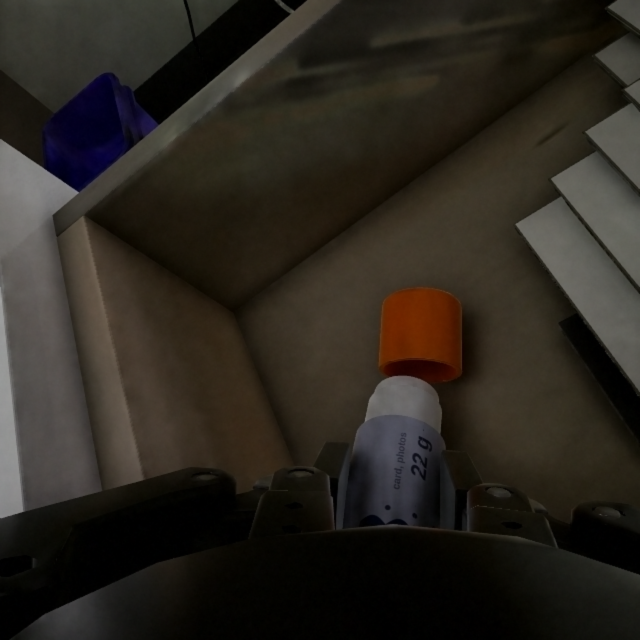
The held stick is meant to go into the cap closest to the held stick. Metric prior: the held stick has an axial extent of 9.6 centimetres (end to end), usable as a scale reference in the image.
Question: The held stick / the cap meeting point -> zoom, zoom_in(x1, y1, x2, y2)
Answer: zoom_in(310, 300, 550, 540)
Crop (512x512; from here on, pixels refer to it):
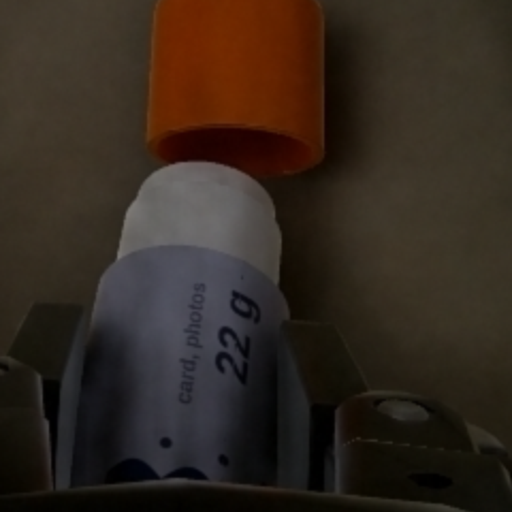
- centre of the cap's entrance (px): (234, 153)
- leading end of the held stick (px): (205, 209)
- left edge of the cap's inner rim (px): (155, 149)
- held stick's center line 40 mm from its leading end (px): (172, 445)
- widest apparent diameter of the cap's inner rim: 159 px
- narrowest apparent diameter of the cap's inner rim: 48 px
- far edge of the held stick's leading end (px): (202, 253)
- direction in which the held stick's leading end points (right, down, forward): [0.21, -0.65, 0.73]
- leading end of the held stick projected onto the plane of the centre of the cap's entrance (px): (207, 151)
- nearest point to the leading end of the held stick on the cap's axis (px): (232, 211)
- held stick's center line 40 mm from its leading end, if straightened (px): (195, 491)
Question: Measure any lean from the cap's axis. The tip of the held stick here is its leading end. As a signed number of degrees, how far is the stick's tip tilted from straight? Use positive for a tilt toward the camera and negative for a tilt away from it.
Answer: -27°
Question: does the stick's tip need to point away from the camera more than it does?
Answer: no
